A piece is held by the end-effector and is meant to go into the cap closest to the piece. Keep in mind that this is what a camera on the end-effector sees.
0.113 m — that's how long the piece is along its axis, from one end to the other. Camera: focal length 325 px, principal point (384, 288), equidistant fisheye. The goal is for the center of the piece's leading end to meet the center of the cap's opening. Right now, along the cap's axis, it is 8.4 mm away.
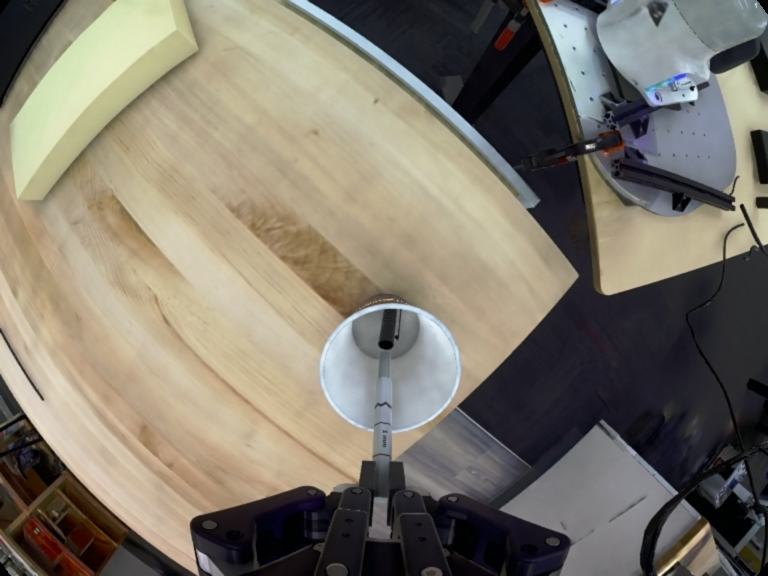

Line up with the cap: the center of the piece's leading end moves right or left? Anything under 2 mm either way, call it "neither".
neither
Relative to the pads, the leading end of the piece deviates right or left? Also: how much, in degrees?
1 degree left
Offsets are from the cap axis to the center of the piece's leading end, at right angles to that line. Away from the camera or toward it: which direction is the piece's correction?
Toward the camera.
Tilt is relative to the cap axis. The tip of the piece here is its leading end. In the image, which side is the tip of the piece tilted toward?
Left
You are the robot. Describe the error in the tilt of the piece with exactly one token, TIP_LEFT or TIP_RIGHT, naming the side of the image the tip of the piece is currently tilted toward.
TIP_LEFT
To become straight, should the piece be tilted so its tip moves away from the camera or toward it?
It should be tilted so its tip moves toward the camera.
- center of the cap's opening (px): (385, 345)
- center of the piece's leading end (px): (384, 355)
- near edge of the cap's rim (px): (386, 340)
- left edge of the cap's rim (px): (379, 344)
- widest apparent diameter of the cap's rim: 13 px
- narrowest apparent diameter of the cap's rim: 8 px
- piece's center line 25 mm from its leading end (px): (384, 380)
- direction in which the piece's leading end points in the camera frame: [0.02, -0.53, 0.85]
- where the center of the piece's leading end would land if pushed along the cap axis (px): (385, 346)
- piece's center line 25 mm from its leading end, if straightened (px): (380, 383)
